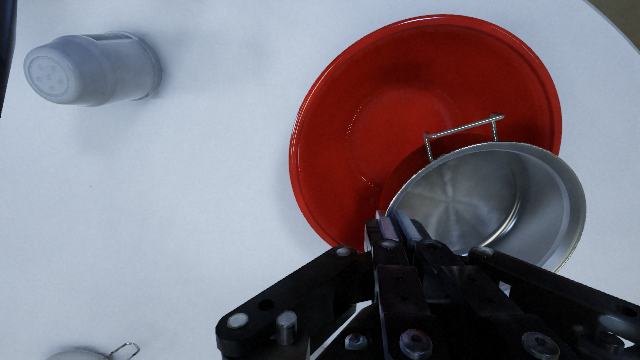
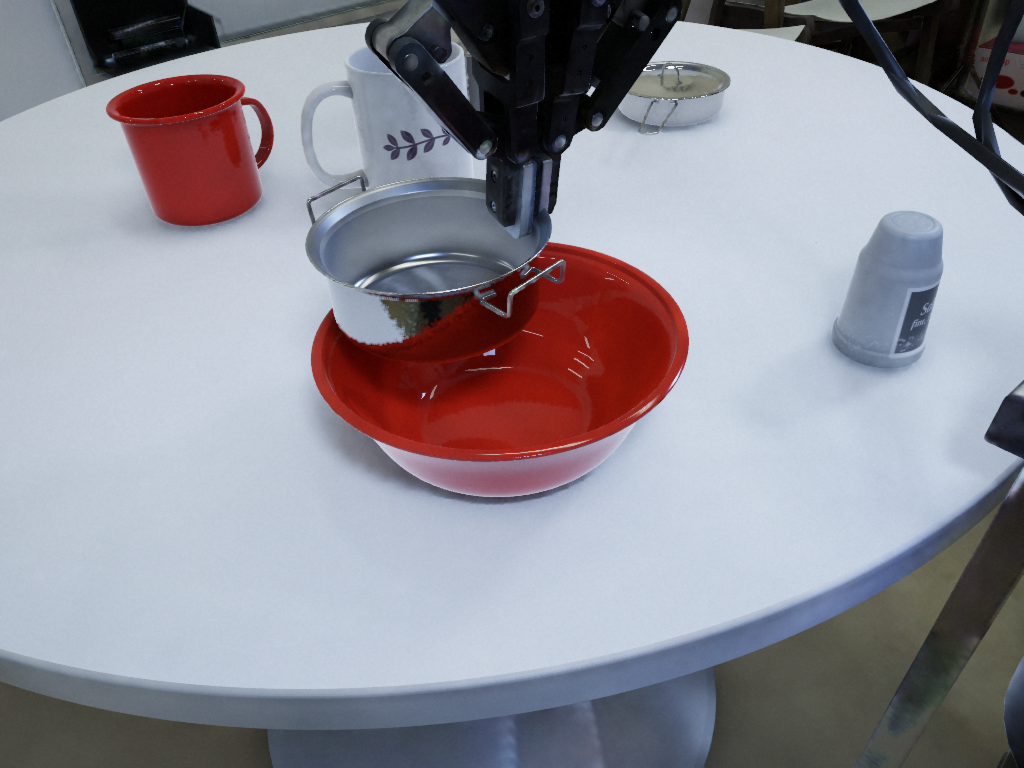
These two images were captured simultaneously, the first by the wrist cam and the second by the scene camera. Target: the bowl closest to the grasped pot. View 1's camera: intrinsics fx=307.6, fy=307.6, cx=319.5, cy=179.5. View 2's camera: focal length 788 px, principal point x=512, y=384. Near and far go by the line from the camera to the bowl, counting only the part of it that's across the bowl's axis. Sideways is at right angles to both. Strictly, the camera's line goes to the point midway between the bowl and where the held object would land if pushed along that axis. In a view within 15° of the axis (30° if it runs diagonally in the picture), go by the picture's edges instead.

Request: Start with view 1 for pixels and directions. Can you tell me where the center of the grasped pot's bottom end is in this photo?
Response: x=450, y=201

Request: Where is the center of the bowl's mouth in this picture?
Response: x=422, y=166

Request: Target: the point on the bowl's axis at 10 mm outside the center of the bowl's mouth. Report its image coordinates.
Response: x=427, y=172

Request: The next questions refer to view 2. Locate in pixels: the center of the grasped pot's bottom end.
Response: x=438, y=308

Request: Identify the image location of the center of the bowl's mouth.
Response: x=498, y=329

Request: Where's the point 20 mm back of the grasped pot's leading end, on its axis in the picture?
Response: x=434, y=269

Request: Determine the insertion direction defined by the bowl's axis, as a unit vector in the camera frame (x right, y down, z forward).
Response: [0.05, 0.78, 0.63]

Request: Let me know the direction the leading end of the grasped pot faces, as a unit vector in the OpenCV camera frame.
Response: [0.04, 0.78, 0.62]

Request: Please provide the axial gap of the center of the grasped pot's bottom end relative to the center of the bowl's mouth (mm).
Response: 6.1 mm

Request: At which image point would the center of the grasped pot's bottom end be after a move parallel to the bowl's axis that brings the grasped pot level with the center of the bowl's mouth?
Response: x=440, y=320

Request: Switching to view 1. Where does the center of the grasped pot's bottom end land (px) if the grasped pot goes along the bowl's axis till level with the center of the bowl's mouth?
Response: x=446, y=196

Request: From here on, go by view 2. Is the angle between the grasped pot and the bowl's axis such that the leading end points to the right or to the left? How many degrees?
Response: Left, 0.3 deg

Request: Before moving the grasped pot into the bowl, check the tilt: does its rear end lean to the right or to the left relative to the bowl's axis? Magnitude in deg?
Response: Right, 0.3 deg

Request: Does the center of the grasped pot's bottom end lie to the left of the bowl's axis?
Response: Yes

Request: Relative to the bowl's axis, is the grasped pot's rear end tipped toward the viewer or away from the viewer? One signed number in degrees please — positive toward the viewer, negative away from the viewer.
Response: -0.1

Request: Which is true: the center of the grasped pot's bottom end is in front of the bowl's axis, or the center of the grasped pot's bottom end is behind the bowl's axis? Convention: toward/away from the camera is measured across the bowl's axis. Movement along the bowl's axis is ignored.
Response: Behind
